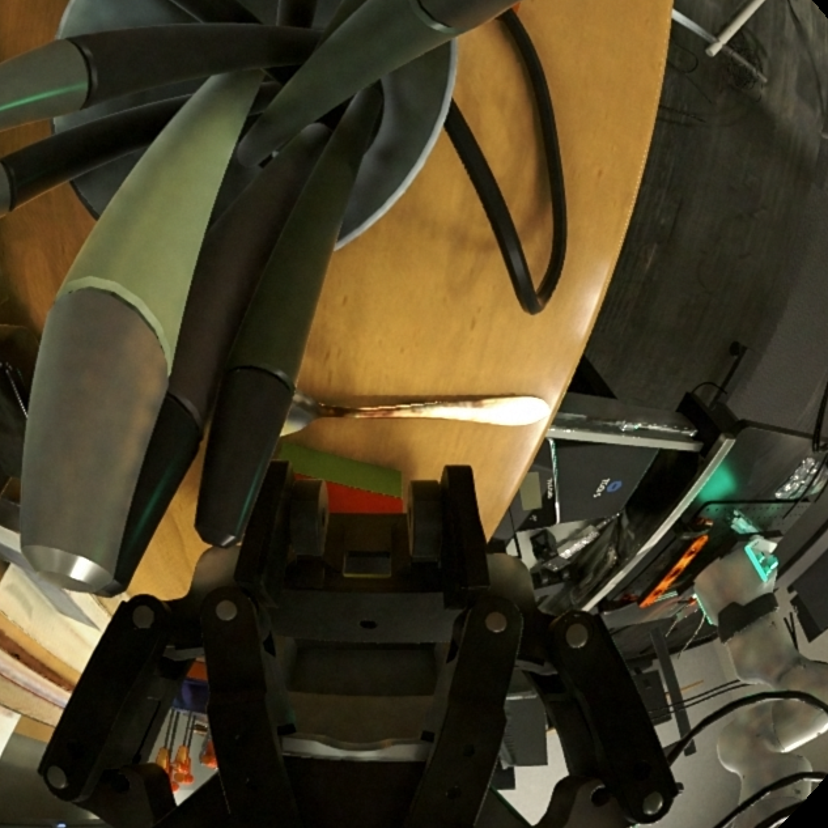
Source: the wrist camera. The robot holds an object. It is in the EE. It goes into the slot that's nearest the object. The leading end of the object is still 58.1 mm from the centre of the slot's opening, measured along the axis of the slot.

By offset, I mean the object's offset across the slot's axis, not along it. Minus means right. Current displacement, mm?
-3.5 mm
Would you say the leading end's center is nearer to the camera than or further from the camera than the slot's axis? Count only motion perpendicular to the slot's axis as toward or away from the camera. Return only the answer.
further
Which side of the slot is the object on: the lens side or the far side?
the far side
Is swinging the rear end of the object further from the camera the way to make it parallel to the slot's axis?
no
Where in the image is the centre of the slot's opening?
(363, 662)
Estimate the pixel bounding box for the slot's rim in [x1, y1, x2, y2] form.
[278, 625, 447, 694]
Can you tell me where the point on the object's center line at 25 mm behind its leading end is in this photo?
(367, 561)
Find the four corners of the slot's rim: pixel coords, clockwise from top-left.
(287, 625), (442, 628), (447, 694), (278, 691)
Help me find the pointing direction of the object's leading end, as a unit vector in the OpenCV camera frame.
[0.01, 0.90, 0.45]
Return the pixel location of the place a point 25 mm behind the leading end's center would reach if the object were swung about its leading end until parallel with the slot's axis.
(368, 570)
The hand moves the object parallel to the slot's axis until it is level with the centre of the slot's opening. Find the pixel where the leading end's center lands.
(370, 653)
